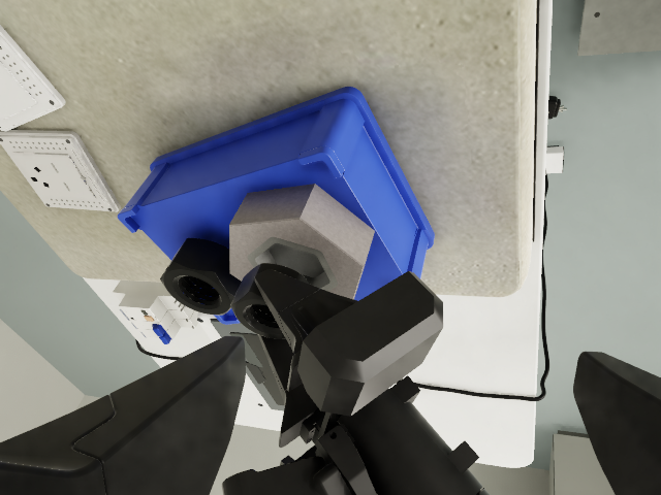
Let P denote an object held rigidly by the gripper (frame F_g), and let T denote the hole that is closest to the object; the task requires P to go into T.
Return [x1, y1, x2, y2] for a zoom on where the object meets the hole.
[230, 210, 380, 360]
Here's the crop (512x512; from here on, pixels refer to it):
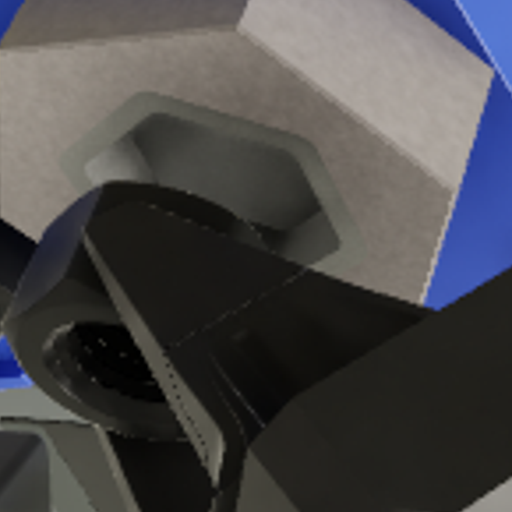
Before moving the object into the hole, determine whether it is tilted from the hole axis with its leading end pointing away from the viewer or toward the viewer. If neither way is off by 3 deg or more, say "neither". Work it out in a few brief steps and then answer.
If it were straight, the object would be seen about 56° from end-on
It's seen about 56° from end-on
Its rear end leans 56 - 56 = 0°
So: neither
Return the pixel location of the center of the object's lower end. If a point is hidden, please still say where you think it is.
(171, 255)
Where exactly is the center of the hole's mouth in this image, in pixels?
(212, 206)
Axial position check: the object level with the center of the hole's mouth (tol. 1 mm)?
no
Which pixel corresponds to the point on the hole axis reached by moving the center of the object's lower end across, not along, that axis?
(188, 263)
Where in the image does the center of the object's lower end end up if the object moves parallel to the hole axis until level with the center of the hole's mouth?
(195, 199)
